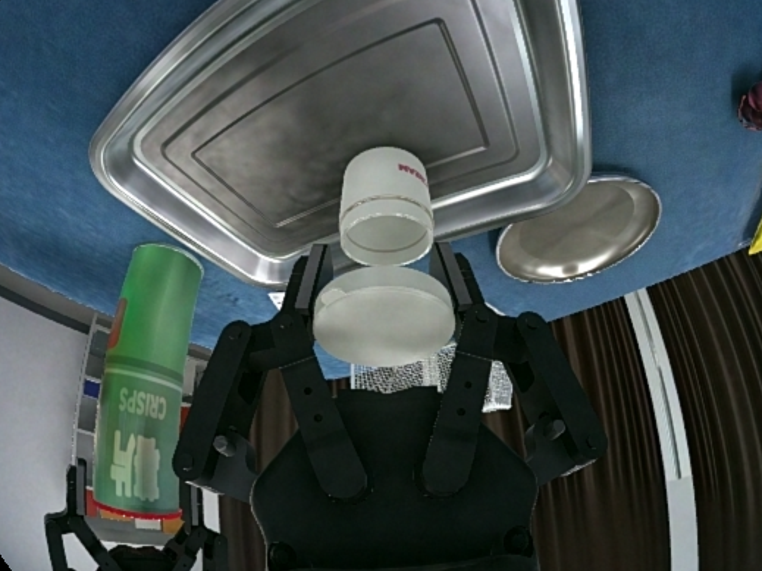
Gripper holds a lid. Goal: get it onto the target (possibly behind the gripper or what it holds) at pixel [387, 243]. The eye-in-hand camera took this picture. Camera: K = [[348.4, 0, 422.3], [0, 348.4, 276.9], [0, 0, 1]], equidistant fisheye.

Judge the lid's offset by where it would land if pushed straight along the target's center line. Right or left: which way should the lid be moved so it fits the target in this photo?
right

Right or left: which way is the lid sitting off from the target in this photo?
left

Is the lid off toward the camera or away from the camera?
toward the camera

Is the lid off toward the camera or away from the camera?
toward the camera

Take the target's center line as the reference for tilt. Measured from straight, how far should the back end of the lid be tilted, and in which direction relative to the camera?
12°, away from the camera

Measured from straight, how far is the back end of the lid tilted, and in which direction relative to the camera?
12°, toward the camera

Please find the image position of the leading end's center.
(383, 312)

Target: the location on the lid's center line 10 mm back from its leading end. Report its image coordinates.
(384, 334)

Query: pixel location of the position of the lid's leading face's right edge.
(451, 309)

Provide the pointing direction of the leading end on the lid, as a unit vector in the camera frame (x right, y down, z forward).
[-0.11, -0.74, 0.66]

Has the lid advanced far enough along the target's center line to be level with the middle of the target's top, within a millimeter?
No

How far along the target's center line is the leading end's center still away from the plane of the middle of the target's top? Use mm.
42.7 mm

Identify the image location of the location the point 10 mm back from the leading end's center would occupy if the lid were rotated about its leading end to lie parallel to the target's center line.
(384, 337)

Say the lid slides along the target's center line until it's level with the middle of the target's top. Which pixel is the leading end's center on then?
(380, 225)

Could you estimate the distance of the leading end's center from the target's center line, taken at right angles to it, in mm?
14.5 mm
